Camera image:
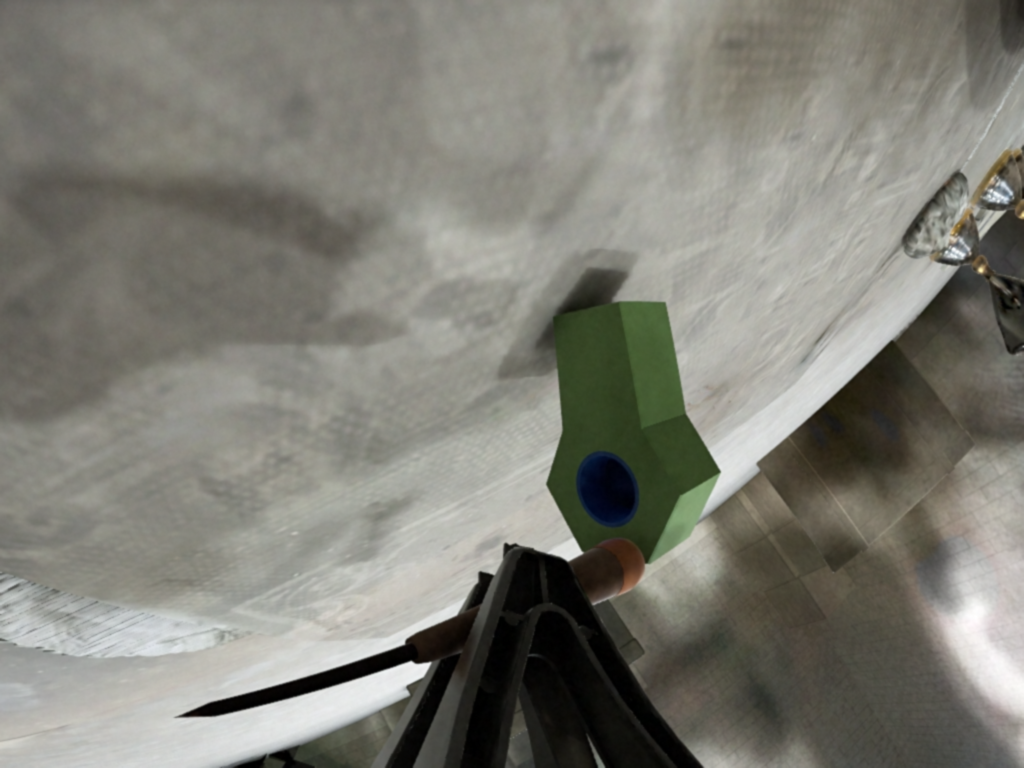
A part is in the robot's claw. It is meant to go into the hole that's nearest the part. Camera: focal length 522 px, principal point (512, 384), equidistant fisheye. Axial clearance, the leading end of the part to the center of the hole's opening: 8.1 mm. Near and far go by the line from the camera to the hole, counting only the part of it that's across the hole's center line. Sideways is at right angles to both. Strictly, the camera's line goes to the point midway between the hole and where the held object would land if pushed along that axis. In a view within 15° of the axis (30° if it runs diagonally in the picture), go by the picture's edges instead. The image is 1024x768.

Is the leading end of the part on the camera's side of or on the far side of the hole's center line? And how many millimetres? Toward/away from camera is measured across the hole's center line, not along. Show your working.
Leading end at (626, 561), hole at (606, 489)
Gap along the axis ≈ 8.1 mm
Pushed straight in, it lands at (644, 549)
Its miss has a component of 7.0 px towards the camera
Scale that way ≈ 2.93 px/mm
Offset = 7.0 / 2.93 = 2.4 mm
Final answer: camera's side, 2.4 mm

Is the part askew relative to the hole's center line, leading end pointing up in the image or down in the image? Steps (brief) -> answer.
Leading end at (626, 561)
50 mm back along its center line: (468, 630)
If it were straight, that would be at (463, 650)
The difference has a component of 18.4 px up in the image
At about 5.39 px/mm, that's 18.4 / 5.39 = 3.4 mm
Its rear end leans asin(3.4 / 50) = 4° that way, so its leading end points down in the image
Final answer: down

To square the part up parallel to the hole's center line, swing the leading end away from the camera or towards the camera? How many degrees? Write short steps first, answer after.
Leading end at (626, 561)
50 mm back along its center line: (468, 630)
If it were straight, that would be at (463, 650)
The difference has a component of 12.2 px towards the camera
At about 2.62 px/mm, that's 12.2 / 2.62 = 4.7 mm
Its rear end leans asin(4.7 / 50) = 5° that way, so its leading end points away from the camera
Final answer: towards, 5 degrees

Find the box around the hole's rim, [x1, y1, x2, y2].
[579, 456, 635, 522]

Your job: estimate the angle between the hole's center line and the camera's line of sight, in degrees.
41 degrees

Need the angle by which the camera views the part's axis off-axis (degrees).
37 degrees

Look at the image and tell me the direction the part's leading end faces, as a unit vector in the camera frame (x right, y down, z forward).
[0.71, -0.01, 0.70]
